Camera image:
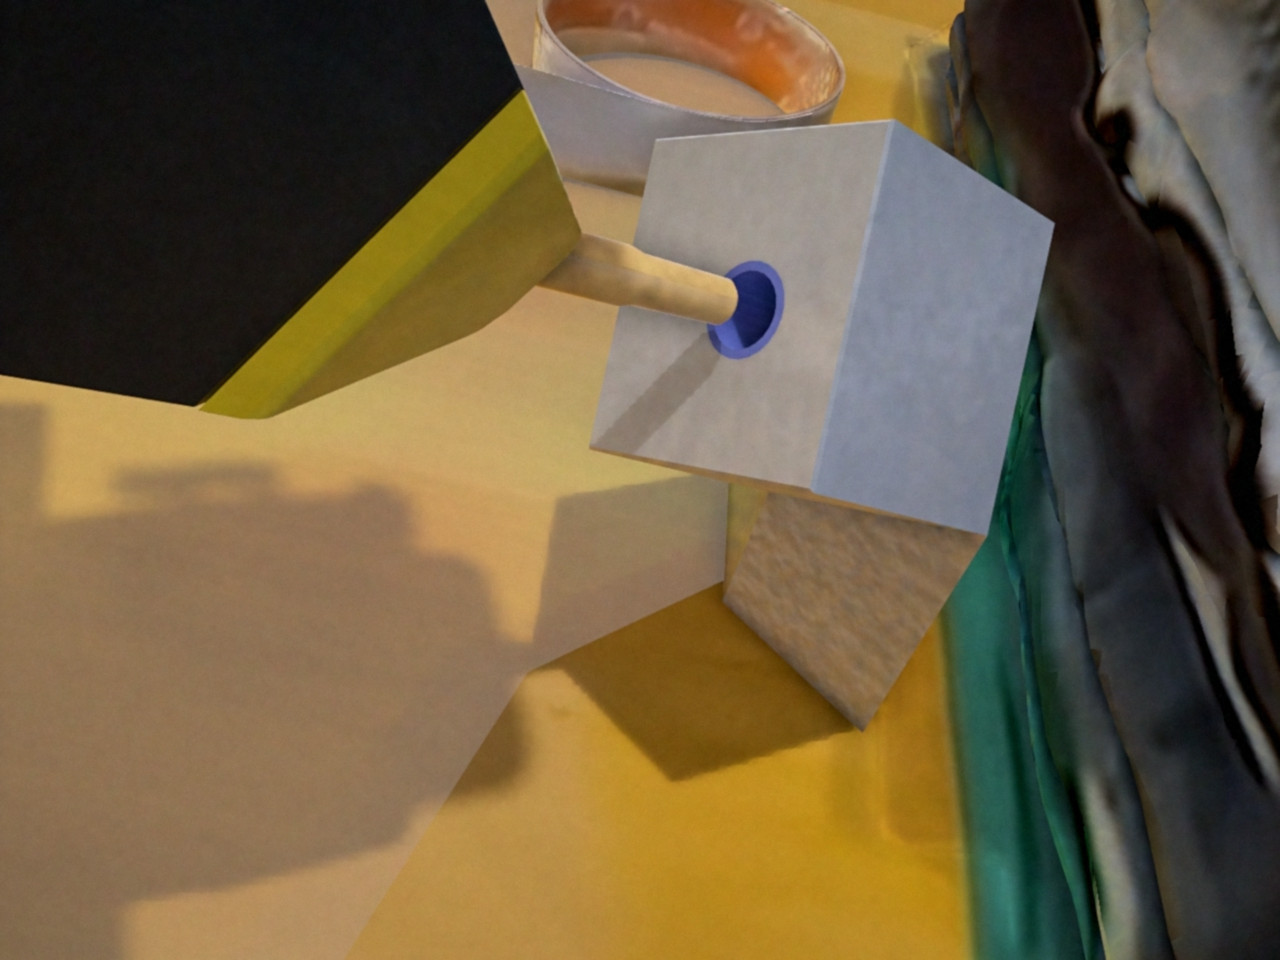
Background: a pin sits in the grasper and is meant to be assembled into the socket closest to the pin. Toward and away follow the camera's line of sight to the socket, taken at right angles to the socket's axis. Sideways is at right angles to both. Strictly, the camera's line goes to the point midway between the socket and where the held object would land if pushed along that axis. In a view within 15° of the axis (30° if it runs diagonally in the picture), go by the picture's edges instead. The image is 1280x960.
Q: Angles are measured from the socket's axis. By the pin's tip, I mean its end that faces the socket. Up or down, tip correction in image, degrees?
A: Down 5.5°
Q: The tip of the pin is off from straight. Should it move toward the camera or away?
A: away
